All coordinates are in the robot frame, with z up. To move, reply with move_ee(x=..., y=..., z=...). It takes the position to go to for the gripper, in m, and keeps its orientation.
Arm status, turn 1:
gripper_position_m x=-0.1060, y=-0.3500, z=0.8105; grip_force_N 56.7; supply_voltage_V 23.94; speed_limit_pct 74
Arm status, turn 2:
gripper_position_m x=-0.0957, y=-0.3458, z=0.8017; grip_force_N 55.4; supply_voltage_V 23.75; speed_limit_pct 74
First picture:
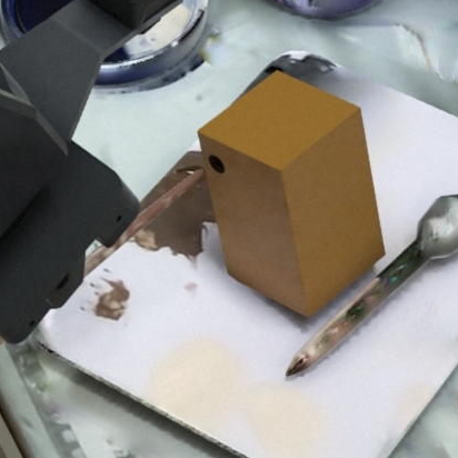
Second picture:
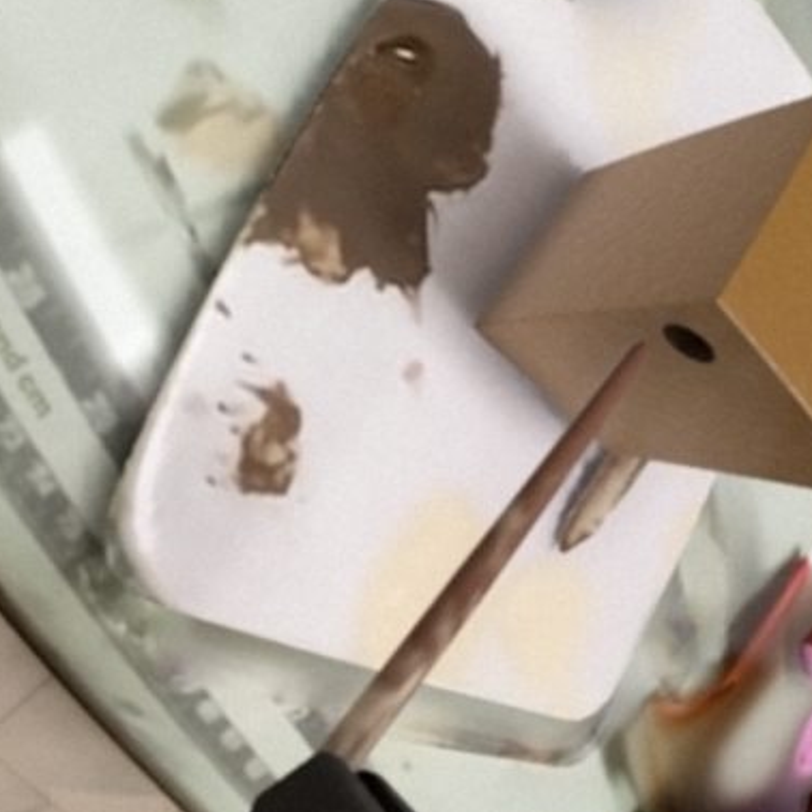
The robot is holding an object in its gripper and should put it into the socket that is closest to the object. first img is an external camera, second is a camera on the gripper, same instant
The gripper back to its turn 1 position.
move_ee(x=-0.1060, y=-0.3500, z=0.8105)
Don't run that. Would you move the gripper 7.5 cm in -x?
move_ee(x=-0.1707, y=-0.3458, z=0.8017)
